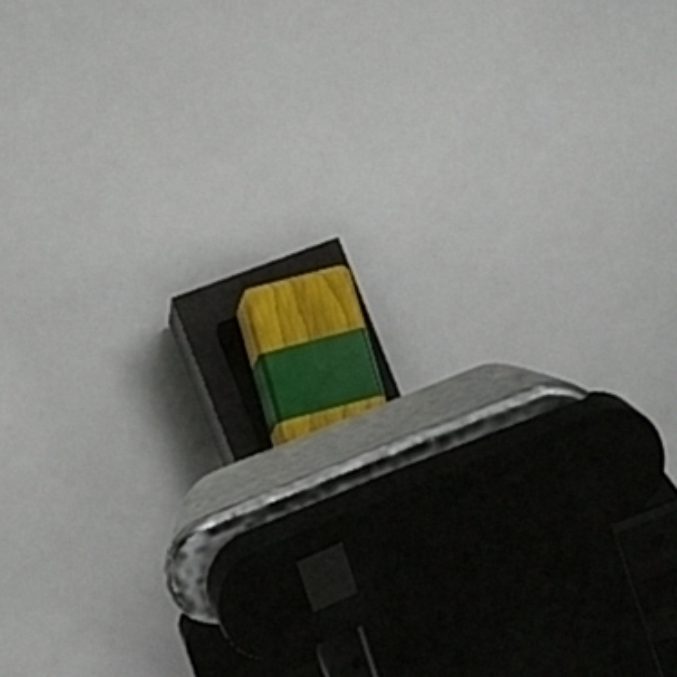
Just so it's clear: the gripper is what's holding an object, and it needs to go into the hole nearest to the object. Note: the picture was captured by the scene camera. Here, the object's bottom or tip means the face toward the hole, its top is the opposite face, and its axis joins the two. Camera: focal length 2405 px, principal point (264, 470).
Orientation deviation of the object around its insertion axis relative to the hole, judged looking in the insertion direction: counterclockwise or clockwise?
clockwise

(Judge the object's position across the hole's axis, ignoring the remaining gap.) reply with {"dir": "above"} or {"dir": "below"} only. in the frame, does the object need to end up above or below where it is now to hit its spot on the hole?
{"dir": "below"}

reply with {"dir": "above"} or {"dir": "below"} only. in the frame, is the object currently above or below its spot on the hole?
{"dir": "above"}

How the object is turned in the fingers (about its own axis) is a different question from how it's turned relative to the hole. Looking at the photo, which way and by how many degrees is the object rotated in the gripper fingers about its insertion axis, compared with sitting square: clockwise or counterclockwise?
clockwise, 6°

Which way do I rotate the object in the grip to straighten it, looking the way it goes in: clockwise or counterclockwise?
counterclockwise

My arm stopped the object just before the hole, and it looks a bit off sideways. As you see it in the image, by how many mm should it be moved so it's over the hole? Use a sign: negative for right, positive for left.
+2.7 mm

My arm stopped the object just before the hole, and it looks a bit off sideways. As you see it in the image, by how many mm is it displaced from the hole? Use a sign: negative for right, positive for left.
-2.7 mm

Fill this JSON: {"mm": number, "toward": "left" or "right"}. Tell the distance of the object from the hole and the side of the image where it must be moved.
{"mm": 2.7, "toward": "left"}
